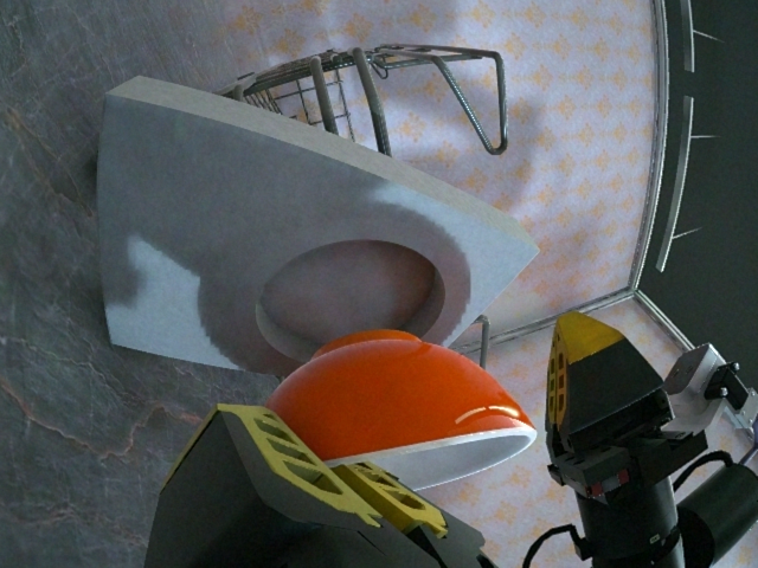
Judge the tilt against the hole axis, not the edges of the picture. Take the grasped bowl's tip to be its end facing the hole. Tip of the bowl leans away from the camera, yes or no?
No
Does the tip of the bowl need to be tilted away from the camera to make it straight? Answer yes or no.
yes
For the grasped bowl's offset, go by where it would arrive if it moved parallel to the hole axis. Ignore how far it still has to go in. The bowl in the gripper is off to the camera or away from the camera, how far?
Away from the camera, 18.3 mm.
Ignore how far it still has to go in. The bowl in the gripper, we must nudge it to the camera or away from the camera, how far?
To the camera, 18.3 mm.
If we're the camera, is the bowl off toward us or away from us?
away from us
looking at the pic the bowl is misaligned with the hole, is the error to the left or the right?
to the right
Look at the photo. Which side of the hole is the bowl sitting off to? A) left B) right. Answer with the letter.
B
